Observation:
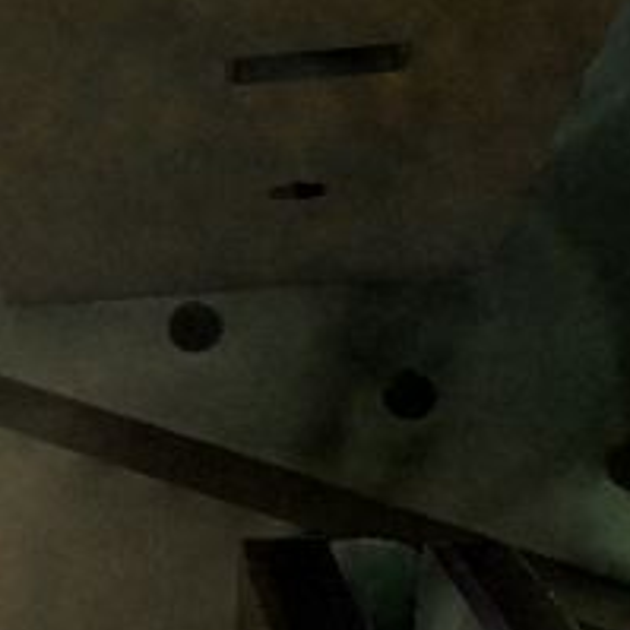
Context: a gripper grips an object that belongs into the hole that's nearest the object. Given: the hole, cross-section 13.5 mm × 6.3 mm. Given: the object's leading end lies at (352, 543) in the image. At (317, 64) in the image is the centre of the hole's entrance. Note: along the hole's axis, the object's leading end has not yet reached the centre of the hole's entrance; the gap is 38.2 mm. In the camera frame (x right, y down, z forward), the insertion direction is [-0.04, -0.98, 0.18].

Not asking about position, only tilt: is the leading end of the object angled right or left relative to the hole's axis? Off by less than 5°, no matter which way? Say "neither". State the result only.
neither
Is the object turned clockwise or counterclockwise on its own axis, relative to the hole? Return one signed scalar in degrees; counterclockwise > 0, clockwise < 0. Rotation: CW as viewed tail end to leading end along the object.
-12
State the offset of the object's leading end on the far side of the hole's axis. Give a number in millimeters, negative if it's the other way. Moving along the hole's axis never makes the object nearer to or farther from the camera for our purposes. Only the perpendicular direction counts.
10
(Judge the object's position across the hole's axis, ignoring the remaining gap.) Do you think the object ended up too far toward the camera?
No
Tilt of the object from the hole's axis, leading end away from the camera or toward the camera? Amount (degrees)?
3° away
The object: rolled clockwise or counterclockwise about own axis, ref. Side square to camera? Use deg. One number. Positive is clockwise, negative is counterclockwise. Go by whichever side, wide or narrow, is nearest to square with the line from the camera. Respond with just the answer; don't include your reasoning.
16
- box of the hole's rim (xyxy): [233, 43, 405, 84]
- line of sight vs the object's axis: 80°
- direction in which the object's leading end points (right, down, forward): [-0.02, -0.97, 0.23]
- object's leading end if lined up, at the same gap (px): (354, 527)
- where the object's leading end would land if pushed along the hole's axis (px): (317, 105)
